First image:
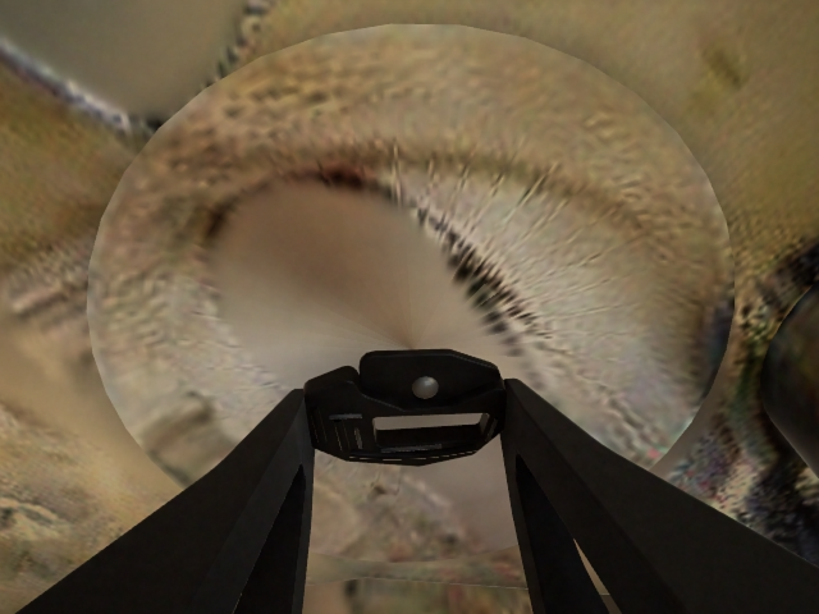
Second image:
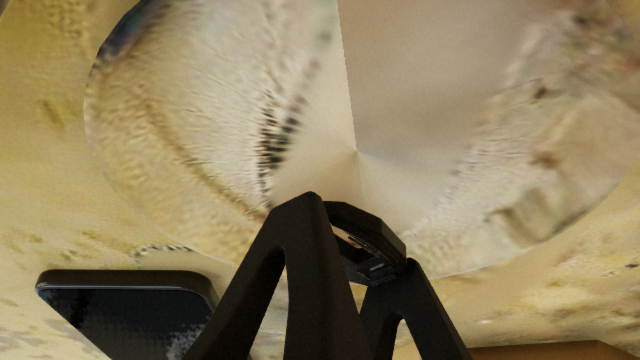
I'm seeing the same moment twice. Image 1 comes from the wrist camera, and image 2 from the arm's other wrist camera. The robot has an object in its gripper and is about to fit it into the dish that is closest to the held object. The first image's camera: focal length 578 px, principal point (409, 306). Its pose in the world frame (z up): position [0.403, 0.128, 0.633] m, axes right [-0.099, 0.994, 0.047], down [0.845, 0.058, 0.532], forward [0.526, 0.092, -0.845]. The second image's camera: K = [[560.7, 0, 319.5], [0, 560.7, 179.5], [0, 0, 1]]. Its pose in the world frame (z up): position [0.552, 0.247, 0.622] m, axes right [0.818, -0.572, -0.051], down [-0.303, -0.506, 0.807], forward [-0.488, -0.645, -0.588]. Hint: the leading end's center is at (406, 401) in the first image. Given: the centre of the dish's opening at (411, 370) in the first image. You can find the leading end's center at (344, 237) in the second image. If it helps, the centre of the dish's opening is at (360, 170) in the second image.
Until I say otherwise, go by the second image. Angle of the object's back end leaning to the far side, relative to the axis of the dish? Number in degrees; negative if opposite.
0
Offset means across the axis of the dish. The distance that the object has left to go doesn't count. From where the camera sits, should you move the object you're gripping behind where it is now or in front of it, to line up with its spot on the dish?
In front
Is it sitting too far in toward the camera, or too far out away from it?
Too far out away from it
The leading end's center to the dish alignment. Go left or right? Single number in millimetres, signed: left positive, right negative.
-3.9
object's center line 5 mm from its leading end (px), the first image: (407, 419)
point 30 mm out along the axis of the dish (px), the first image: (419, 469)
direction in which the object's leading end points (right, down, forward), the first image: [-0.05, -0.54, 0.84]
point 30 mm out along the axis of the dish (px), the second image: (358, 268)
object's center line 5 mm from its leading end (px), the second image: (343, 253)
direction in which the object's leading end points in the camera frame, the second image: [0.05, -0.80, 0.59]
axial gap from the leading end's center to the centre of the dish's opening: 18.2 mm
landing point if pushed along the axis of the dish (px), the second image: (346, 182)
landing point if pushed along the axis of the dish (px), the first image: (402, 348)
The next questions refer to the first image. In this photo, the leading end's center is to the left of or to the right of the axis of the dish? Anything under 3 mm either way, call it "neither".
neither
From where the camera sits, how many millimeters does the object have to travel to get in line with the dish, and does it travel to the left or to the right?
1.5 mm, to the right
